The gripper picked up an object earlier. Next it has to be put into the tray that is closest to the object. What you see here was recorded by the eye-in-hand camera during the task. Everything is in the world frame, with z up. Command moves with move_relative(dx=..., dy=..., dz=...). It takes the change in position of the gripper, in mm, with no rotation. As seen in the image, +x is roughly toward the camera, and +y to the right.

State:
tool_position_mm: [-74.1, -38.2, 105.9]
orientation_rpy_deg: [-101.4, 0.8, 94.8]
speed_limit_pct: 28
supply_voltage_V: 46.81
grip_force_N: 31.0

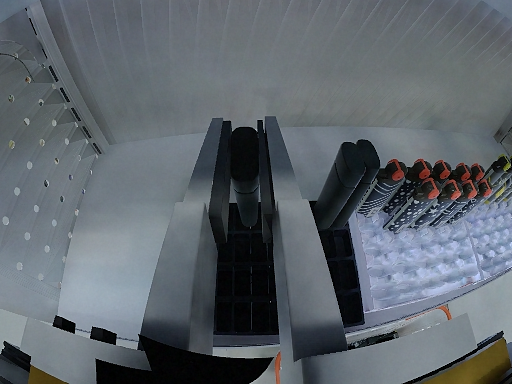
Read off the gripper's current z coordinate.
105.9 mm
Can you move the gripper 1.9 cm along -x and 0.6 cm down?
move_relative(dx=-19.0, dy=0.0, dz=-6.0)
